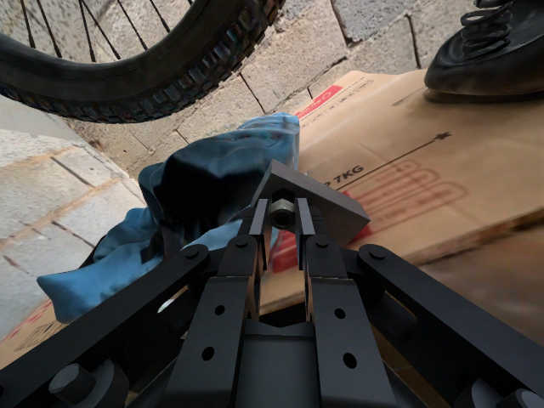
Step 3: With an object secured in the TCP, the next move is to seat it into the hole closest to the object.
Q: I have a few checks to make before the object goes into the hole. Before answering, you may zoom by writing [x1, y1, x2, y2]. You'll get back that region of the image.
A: [220, 150, 320, 250]
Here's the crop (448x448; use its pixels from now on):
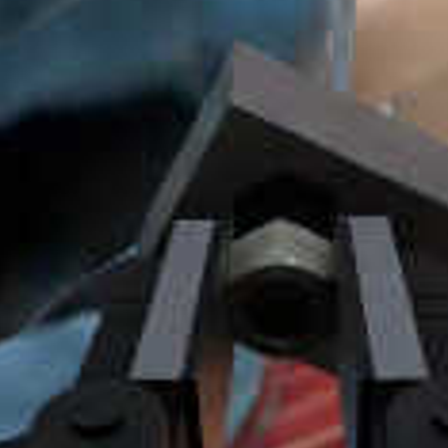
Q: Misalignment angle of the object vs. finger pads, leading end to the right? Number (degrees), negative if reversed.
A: 0
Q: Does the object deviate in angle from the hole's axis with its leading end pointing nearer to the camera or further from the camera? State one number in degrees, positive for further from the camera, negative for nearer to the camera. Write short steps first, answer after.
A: Leading end at (280, 268)
10 mm back along its center line: (280, 307)
If it were straight, that would be at (281, 311)
The difference has a component of 3.4 px nearer to the camera
At about 6.16 px/mm, that's 3.4 / 6.16 = 0.6 mm
Its rear end leans asin(0.6 / 10) = 3° that way, so its leading end points further from the camera
Final answer: 3
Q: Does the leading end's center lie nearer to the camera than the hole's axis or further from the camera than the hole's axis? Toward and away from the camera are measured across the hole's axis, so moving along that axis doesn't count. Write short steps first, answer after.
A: Leading end at (280, 268), hole at (285, 224)
Gap along the axis ≈ 15.2 mm
Pushed straight in, it lands at (279, 214)
Its miss has a component of 9.5 px nearer to the camera
Scale that way ≈ 5.48 px/mm
Offset = 9.5 / 5.48 = 1.7 mm
Final answer: nearer
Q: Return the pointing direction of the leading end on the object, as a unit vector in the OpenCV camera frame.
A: [0.05, -0.48, 0.87]
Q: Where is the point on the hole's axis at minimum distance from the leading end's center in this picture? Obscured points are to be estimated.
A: (286, 278)
